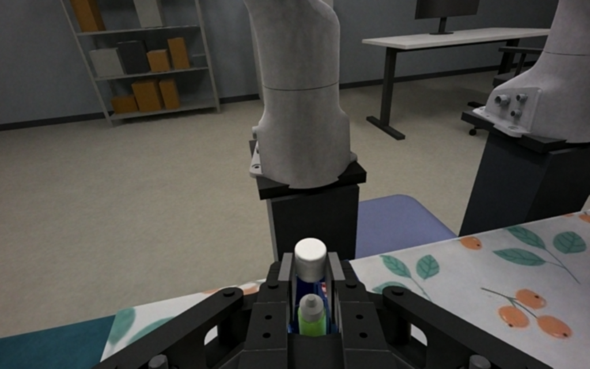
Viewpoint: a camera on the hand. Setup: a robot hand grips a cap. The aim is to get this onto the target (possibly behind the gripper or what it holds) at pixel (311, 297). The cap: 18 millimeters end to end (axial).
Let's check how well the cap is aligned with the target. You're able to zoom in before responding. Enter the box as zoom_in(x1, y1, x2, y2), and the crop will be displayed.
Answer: zoom_in(260, 240, 360, 340)
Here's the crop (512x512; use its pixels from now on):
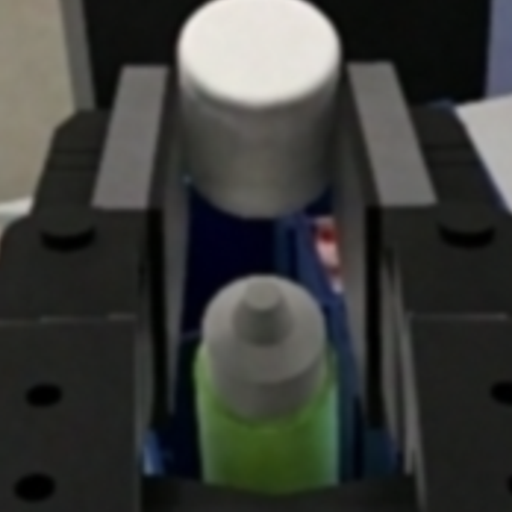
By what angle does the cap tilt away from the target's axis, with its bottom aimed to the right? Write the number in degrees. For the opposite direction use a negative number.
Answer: -1.5
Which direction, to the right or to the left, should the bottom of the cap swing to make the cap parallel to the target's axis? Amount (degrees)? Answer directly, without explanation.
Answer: 1.5° right
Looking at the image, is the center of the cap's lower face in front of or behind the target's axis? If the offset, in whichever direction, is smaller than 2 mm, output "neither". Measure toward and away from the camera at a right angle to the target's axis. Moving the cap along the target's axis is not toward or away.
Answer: behind
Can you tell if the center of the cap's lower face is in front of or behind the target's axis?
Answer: behind
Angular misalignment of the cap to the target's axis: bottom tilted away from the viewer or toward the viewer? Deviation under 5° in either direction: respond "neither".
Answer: neither
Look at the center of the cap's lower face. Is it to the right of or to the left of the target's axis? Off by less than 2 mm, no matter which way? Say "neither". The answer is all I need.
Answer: neither
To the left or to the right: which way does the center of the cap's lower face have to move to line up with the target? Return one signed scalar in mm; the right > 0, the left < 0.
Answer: 0
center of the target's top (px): (262, 293)
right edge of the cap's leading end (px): (336, 155)
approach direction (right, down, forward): [0.06, 0.86, 0.51]
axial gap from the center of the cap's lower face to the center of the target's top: 20 mm
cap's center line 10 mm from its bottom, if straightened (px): (256, 95)
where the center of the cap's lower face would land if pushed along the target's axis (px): (265, 268)
